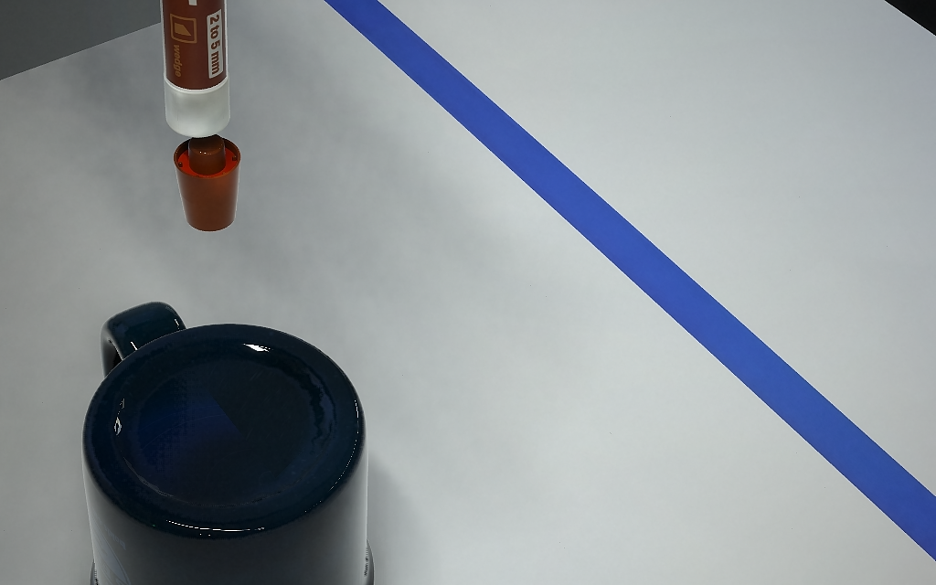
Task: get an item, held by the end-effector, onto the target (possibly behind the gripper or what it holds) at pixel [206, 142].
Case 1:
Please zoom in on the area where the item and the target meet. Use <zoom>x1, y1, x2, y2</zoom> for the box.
<zoom>110, 0, 280, 170</zoom>
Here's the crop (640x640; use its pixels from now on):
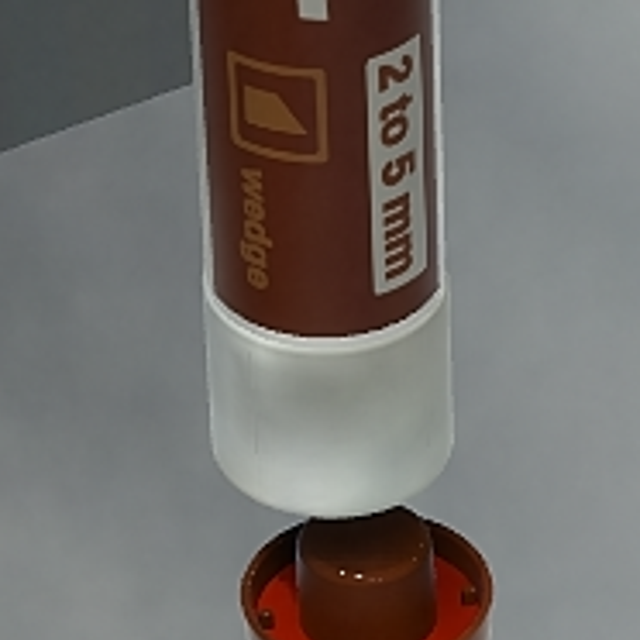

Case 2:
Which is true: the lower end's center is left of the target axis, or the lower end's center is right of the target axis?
left

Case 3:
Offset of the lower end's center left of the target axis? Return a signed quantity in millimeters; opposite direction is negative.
1.9

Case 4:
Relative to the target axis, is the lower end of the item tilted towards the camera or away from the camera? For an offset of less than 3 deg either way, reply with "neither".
neither

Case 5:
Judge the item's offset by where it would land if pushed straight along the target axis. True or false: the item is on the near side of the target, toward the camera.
False

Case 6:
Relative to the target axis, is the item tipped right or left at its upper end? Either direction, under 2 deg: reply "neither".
neither

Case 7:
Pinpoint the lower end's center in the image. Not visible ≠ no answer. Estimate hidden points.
(332, 442)

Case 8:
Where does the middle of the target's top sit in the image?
(363, 535)

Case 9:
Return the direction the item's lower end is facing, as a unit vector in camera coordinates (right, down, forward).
[-0.08, 0.70, 0.71]

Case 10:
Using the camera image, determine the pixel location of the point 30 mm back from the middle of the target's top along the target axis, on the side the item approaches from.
(345, 214)

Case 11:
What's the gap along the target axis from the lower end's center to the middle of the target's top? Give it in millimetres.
6.8 mm

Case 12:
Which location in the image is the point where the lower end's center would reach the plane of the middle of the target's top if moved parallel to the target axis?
(337, 512)

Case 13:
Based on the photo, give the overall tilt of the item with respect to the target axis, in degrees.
1
